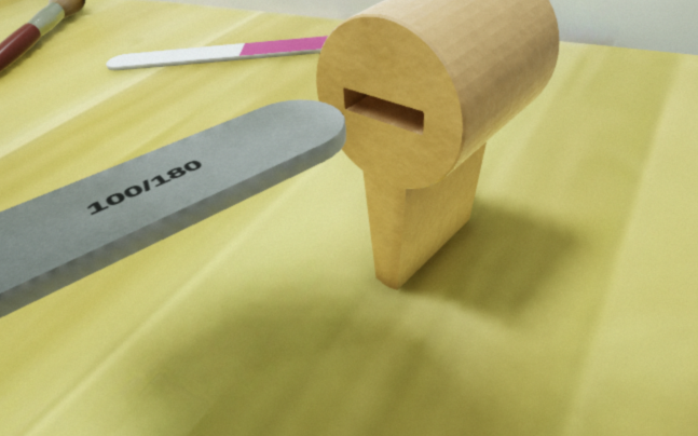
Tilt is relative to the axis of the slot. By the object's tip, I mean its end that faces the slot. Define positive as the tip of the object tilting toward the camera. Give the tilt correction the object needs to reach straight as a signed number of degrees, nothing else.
-5.8
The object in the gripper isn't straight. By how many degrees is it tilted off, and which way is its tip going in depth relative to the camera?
5.8°, tip toward the camera
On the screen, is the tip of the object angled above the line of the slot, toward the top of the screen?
No
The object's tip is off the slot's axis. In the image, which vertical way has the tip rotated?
Down
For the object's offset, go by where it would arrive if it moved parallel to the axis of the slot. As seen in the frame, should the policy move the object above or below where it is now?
Below
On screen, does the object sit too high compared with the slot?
Yes
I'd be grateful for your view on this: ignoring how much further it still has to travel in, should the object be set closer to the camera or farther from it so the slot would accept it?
farther
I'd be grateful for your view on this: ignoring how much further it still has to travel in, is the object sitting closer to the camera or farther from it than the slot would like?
closer
